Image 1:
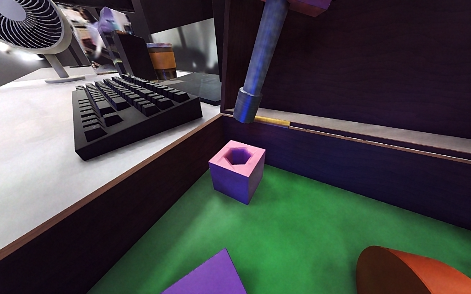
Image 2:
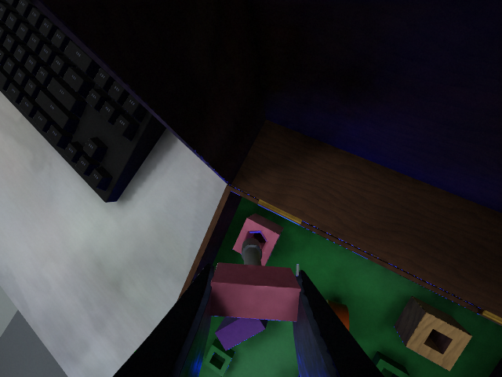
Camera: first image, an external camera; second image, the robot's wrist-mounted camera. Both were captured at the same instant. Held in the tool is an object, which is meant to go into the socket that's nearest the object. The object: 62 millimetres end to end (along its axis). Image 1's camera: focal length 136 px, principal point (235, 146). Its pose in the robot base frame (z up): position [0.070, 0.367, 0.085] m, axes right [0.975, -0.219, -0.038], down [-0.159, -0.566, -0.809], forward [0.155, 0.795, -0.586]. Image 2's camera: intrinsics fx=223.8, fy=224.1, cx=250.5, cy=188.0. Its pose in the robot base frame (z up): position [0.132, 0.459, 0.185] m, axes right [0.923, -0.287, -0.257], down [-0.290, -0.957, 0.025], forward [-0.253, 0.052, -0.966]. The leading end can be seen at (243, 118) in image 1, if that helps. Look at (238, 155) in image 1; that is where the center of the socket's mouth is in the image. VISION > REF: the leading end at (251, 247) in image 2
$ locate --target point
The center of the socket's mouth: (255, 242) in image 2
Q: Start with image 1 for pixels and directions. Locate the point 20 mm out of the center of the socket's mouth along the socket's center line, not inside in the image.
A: (237, 125)
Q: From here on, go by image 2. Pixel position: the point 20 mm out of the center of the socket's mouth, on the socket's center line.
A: (247, 250)
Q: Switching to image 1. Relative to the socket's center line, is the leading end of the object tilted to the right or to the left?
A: left
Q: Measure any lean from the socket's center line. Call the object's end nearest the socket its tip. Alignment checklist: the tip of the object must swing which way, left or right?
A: right
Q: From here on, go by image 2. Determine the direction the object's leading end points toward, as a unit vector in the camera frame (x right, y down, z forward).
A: [-0.02, -0.03, 1.00]
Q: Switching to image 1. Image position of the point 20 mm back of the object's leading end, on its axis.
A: (255, 77)
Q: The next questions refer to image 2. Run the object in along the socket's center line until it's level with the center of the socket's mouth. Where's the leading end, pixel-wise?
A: (259, 238)
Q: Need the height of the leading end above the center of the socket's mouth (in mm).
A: 22.7
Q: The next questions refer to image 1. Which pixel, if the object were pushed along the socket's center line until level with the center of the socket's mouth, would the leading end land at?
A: (243, 152)
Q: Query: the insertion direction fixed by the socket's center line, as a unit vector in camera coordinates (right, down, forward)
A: [0.04, 0.81, 0.59]
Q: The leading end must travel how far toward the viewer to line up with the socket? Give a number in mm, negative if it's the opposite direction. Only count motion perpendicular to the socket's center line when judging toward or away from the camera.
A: 3.1
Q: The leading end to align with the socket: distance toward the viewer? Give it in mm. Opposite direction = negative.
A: 3.1
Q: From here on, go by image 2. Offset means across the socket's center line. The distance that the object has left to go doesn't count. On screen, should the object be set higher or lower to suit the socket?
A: lower
